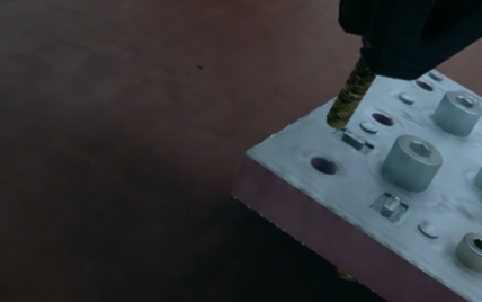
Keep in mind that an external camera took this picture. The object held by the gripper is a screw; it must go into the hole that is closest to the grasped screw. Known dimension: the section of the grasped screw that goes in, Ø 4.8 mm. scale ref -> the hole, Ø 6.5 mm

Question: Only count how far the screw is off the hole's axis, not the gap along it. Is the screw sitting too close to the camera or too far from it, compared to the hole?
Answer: Too close
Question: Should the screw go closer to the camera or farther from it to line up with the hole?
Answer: Farther
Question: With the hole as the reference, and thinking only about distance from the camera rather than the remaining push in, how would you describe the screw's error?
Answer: Closer to the camera than the target
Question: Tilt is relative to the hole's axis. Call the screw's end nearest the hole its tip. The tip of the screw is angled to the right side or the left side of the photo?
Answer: It is angled to the left side.
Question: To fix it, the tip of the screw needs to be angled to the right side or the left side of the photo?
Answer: It needs to be angled to the right side.
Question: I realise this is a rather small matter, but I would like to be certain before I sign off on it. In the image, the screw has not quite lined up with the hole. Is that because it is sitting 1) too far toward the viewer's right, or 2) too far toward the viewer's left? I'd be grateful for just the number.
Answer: 2
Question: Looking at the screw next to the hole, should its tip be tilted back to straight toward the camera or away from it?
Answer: Its tip should be tilted back toward the camera.
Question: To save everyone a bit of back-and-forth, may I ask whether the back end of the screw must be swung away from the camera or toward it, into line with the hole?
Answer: Away
